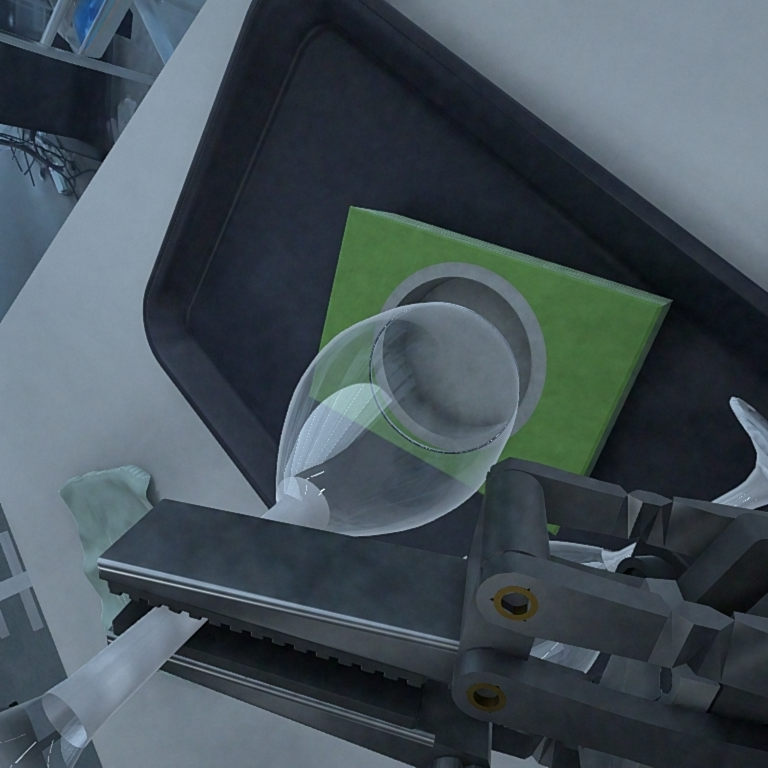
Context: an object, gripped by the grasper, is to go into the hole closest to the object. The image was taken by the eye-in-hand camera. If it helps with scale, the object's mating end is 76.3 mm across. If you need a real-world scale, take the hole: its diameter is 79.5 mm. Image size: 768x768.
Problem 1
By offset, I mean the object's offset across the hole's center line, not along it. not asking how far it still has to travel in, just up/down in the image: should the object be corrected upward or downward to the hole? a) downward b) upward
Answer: b

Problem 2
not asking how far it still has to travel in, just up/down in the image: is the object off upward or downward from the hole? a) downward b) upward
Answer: a

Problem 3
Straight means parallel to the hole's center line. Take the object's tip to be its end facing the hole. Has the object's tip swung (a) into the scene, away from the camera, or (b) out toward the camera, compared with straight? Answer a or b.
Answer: a

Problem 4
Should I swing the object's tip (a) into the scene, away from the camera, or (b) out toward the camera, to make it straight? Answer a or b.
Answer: b

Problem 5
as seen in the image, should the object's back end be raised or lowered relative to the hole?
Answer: it should be raised.

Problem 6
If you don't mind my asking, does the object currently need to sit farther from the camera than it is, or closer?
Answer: farther

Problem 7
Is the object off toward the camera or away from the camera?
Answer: toward the camera

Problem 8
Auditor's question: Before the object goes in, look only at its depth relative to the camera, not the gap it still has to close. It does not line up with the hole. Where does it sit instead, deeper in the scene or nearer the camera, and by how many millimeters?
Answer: Nearer the camera, 2.5 mm
